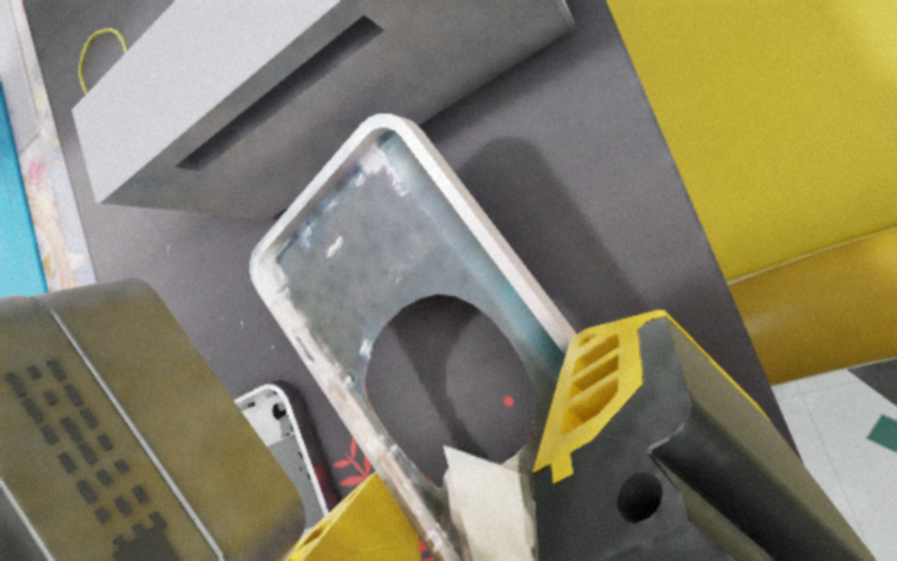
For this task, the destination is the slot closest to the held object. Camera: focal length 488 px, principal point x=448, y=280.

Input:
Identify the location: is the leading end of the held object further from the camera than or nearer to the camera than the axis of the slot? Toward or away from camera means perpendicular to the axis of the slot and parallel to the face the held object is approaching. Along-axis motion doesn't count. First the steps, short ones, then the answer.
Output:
Leading end at x=313, y=189, slot at x=269, y=105
Gap along the axis ≈ 20.7 mm
Pushed straight in, it lands at x=294, y=132
Its miss has a component of 32.3 px further from the camera
Scale that way ≈ 1.76 px/mm
Offset = 32.3 / 1.76 = 18.4 mm
=> Further
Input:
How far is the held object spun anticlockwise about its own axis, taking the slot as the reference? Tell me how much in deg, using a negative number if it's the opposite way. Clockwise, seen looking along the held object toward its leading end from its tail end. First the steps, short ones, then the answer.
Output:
Across its leading end, its midline runs from x=257, y=253 to x=380, y=113
Matched to the slot, that would run from x=255, y=253 to x=382, y=113
So it's rolled about 2° anticlockwise
=> 2
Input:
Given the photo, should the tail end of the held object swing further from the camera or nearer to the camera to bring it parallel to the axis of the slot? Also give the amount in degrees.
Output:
Further, 4°
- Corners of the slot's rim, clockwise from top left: x=174, y=166, x=363, y=14, x=384, y=30, x=199, y=171
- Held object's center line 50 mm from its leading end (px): x=401, y=315
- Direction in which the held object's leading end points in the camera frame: [-0.58, -0.80, 0.14]
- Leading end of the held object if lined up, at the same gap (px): x=290, y=169
